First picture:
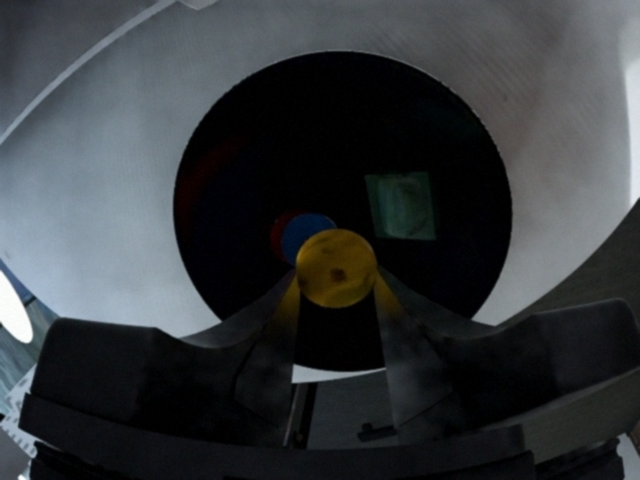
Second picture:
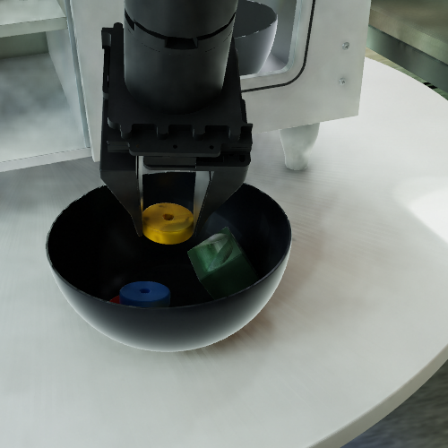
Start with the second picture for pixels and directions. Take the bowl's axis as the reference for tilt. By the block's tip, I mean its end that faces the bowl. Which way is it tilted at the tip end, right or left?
left
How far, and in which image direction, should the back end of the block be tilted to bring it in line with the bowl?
7° to the left
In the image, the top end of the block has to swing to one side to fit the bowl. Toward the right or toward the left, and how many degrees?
Toward the left, 7°
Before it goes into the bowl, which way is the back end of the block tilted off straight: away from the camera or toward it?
The back end is tilted 3° toward the camera.
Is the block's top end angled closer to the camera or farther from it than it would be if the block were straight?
It's angled closer to the camera.
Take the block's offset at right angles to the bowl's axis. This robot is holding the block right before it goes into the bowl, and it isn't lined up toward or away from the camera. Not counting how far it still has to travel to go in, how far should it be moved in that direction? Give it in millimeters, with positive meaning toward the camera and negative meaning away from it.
-8.3 mm
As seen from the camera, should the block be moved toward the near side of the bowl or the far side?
far
